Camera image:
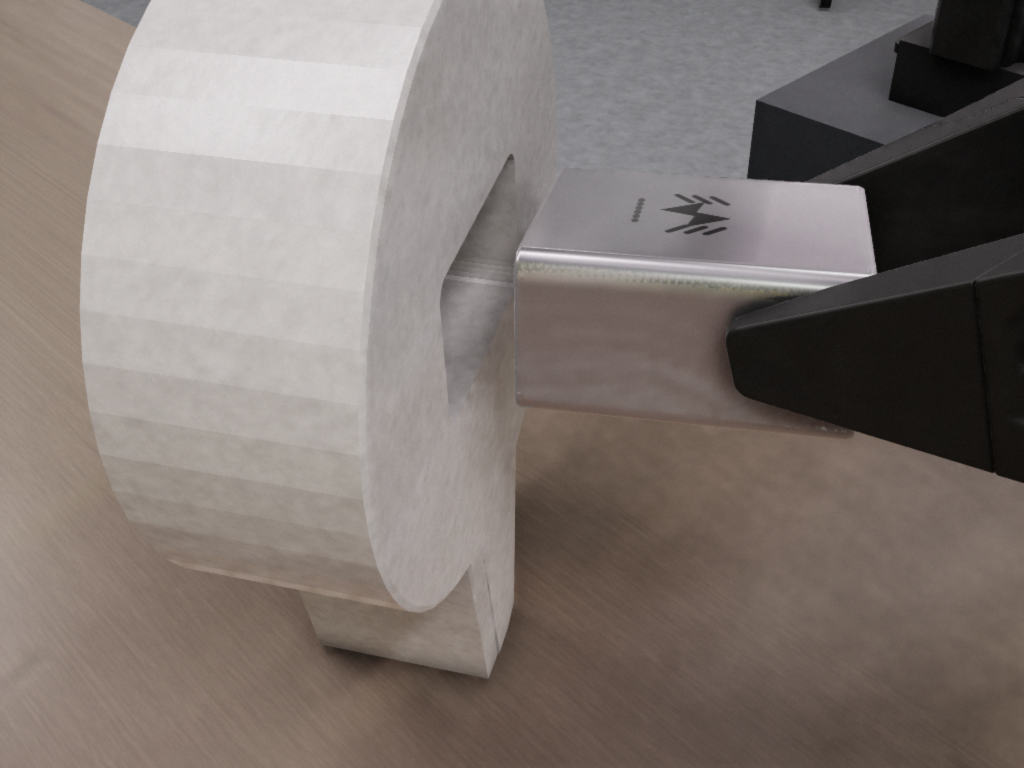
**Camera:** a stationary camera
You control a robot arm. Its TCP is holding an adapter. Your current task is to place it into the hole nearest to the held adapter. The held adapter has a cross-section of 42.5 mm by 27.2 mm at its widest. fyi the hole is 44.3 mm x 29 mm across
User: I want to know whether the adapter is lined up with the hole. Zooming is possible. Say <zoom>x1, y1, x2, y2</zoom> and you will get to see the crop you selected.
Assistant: <zoom>280, 30, 850, 600</zoom>
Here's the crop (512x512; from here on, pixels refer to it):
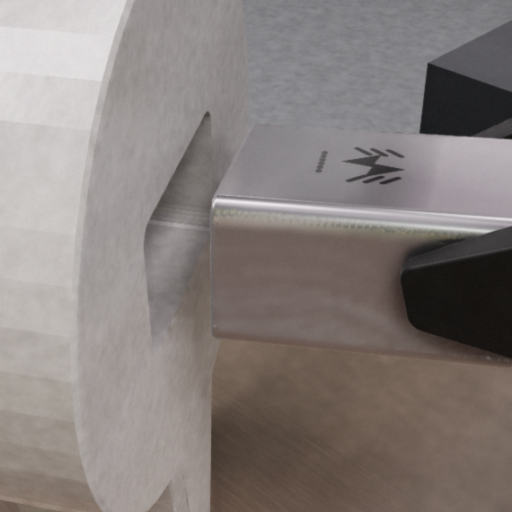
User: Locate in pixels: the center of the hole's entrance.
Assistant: (182, 228)
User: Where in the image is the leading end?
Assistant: (232, 225)
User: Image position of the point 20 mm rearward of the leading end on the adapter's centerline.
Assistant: (340, 233)
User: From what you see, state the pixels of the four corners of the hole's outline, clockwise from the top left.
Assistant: (210, 103), (214, 224), (153, 361), (142, 232)
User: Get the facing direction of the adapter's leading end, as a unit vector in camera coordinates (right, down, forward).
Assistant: [-0.98, -0.10, 0.19]
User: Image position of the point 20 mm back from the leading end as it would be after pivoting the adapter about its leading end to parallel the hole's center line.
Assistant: (339, 238)
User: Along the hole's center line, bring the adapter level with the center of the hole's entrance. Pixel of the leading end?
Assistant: (180, 218)
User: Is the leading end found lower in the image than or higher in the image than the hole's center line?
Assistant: Higher
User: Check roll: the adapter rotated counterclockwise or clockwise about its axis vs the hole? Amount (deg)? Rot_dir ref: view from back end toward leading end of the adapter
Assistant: 11° clockwise
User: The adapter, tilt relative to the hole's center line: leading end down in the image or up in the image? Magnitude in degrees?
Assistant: 3° down
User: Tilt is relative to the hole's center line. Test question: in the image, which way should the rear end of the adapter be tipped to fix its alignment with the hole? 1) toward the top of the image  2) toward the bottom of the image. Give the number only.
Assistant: 2
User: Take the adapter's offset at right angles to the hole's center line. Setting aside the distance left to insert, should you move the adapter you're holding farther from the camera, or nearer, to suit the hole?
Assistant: Farther
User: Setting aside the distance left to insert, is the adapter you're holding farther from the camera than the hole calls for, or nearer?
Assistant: Nearer
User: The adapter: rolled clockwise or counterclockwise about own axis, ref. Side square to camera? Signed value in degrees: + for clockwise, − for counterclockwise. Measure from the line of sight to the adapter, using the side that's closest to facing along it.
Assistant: -25
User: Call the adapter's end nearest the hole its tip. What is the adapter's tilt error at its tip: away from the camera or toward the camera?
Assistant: The tip is off by 2° toward the camera.
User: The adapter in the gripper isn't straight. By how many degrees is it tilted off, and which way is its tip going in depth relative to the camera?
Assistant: 2°, tip toward the camera
